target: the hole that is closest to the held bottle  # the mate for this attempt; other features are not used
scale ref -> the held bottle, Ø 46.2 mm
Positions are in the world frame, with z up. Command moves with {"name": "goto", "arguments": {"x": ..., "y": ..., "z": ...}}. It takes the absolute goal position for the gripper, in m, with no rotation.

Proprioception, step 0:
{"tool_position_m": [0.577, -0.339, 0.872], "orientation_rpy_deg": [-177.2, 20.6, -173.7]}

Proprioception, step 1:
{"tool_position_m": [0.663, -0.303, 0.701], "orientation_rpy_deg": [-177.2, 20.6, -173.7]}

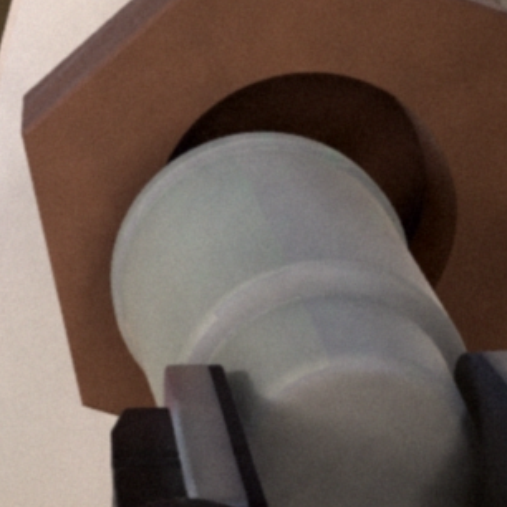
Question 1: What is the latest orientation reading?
[-177.2, 20.6, -173.7]
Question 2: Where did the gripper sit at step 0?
[0.577, -0.339, 0.872]
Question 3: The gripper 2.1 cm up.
{"name": "goto", "arguments": {"x": 0.663, "y": -0.303, "z": 0.722}}
